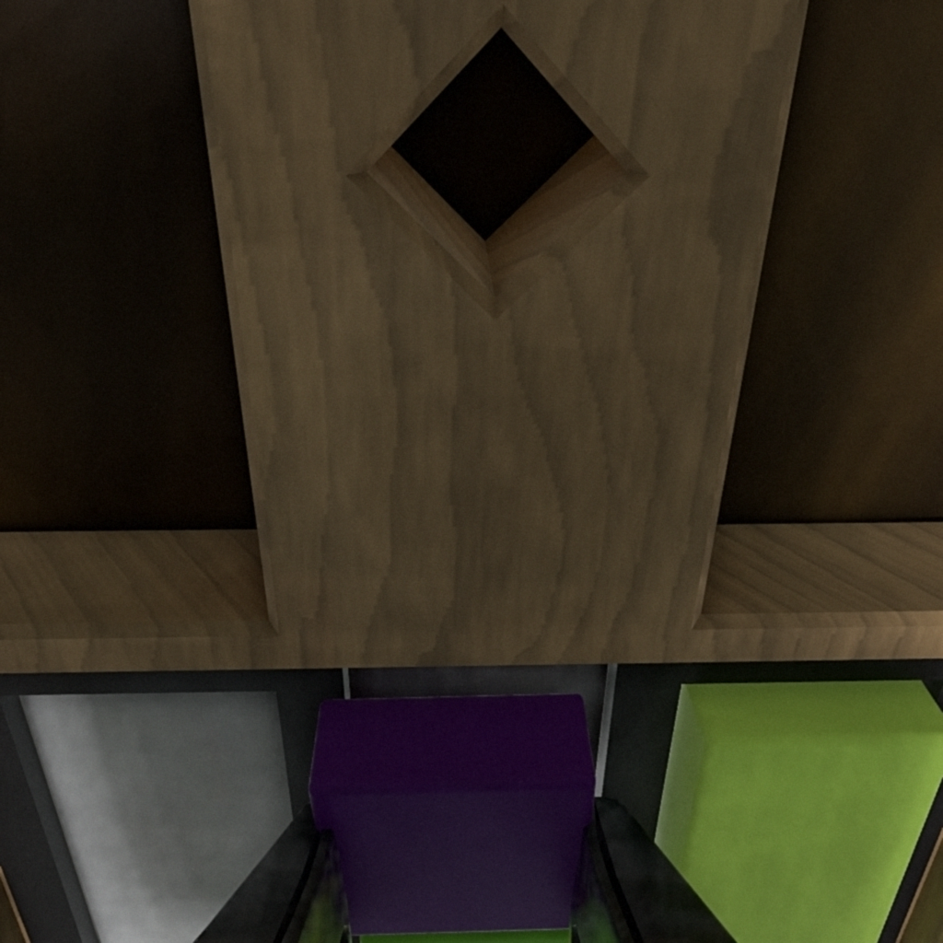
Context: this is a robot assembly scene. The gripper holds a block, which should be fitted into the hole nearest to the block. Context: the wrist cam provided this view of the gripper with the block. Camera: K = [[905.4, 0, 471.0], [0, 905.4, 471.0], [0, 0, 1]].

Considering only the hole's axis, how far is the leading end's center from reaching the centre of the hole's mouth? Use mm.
3.0 mm
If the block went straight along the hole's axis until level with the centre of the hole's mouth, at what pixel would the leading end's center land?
[453, 753]
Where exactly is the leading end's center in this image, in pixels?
[454, 773]
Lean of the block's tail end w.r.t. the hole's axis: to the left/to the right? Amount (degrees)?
Left, 1°
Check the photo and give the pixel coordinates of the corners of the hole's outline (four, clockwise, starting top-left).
[340, 659], [619, 655], [597, 838], [355, 844]
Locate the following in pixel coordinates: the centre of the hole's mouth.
[478, 756]
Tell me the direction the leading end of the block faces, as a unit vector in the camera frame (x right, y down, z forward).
[-0.02, -0.59, 0.81]
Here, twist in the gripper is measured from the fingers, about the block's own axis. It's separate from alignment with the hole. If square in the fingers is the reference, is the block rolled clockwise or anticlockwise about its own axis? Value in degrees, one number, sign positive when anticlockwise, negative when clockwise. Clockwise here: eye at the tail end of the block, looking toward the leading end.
0
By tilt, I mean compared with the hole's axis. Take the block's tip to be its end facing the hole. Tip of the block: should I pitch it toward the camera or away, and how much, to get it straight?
Away, 6°
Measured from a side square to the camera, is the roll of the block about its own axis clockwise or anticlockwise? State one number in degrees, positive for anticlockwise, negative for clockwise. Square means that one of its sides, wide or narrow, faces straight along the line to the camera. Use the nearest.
1
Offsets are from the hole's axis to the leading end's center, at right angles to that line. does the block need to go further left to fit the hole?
no
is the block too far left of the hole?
yes
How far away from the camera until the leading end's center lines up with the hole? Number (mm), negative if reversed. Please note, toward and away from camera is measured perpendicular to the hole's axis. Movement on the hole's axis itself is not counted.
0.6
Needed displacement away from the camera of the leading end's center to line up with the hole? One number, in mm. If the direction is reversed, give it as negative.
0.6
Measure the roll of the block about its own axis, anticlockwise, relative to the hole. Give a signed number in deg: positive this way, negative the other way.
1
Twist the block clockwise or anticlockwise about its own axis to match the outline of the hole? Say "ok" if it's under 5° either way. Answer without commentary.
ok
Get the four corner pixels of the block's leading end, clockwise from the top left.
[319, 696], [583, 689], [568, 839], [343, 846]
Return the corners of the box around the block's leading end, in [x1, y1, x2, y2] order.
[319, 689, 583, 846]
